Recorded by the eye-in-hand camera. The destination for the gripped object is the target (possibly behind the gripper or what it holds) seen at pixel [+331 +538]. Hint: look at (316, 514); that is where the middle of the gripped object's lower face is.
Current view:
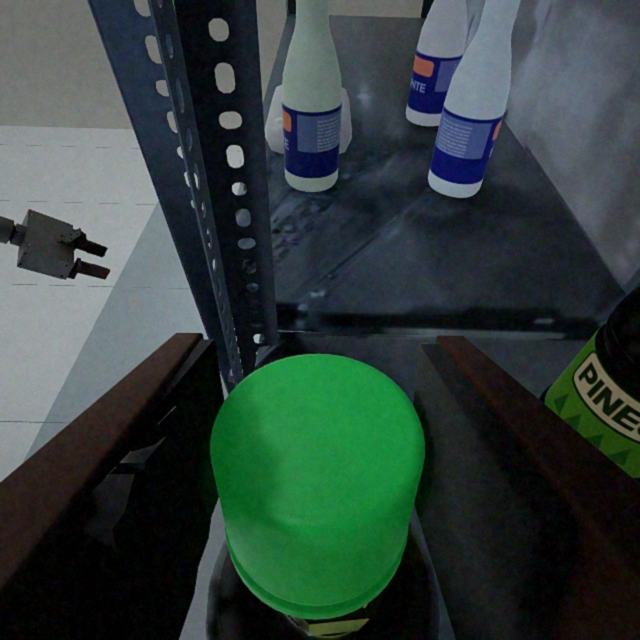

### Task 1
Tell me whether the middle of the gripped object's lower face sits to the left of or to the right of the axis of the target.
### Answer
Left

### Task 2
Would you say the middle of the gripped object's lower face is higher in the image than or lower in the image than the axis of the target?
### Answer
Higher

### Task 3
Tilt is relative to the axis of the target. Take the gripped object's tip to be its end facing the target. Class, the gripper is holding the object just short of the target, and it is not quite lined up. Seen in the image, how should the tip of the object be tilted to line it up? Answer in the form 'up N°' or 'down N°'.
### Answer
up 9.9°
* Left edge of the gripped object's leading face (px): (228, 514)
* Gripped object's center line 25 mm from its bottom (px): (317, 422)
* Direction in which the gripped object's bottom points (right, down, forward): [-0.01, 0.79, 0.62]

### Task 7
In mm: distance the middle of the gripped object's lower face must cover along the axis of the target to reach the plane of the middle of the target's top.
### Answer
Hard to tell when looking along the axis: about 0 to 7 mm. A side view would help.
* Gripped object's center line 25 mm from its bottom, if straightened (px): (319, 452)
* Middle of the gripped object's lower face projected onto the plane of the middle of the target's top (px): (316, 521)
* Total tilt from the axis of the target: 9.9°
